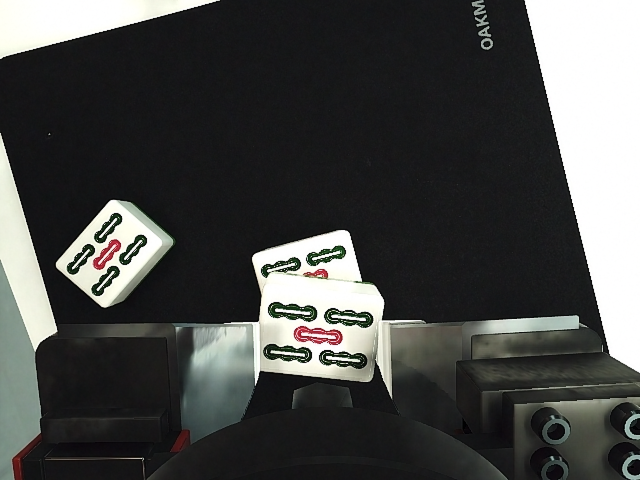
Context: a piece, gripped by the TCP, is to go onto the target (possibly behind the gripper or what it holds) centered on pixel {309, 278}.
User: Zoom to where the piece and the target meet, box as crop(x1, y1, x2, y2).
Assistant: crop(190, 130, 490, 430)
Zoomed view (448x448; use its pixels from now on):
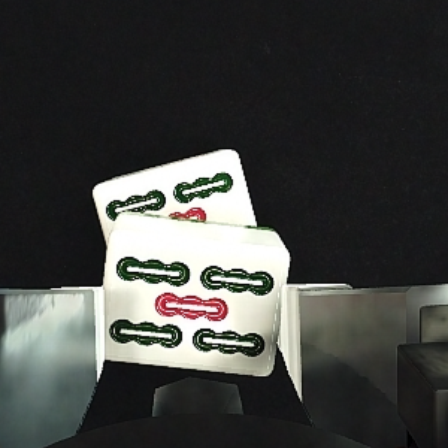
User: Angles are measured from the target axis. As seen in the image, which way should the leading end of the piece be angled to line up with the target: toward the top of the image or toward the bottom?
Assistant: bottom
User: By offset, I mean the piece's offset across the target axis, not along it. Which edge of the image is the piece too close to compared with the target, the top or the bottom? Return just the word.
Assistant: bottom
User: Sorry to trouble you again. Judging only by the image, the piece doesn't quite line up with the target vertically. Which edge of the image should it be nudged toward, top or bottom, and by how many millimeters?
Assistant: Top, 14 mm
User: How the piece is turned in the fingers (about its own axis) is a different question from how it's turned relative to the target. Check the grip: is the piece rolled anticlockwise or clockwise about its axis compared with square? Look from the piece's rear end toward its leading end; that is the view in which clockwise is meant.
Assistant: clockwise
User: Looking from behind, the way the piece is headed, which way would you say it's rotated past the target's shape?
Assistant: Clockwise.
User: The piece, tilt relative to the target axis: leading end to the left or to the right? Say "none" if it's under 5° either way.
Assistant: none
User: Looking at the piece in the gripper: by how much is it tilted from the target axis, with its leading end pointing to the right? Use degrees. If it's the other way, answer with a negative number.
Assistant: -1
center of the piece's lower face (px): x=191, y=276
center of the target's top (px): x=178, y=221
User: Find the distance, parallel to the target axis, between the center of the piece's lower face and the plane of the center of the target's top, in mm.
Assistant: Can't tell exactly when looking along the axis: roughly 5 to 24 mm. A look from the side would settle it.
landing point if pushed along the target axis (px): x=190, y=270
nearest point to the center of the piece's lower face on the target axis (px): x=177, y=225
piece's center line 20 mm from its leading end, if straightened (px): x=191, y=294
